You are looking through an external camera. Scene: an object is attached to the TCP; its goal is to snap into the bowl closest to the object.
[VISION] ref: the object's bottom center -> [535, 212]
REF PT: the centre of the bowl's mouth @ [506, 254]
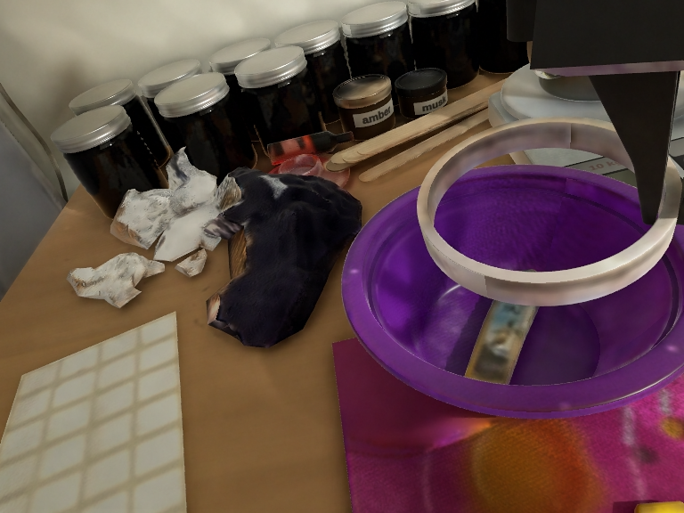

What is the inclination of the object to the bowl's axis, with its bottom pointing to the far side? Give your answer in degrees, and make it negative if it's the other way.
7
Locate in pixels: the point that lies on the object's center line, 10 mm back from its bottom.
[534, 194]
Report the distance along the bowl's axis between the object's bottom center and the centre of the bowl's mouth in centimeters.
2.53 cm
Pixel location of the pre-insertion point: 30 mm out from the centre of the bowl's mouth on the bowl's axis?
[507, 203]
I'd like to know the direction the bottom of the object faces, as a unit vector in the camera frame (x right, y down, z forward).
[0.32, 0.64, 0.70]
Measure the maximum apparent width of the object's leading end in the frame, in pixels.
251 px
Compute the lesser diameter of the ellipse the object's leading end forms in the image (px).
164 px
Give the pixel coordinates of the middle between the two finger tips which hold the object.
[666, 214]
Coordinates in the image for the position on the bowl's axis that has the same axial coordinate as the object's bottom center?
[507, 211]
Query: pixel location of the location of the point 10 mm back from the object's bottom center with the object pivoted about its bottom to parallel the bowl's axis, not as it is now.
[536, 192]
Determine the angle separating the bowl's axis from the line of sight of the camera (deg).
47°
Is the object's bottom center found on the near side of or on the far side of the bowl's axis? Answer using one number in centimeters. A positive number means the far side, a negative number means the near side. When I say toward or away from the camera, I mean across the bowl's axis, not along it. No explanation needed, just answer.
-0.03
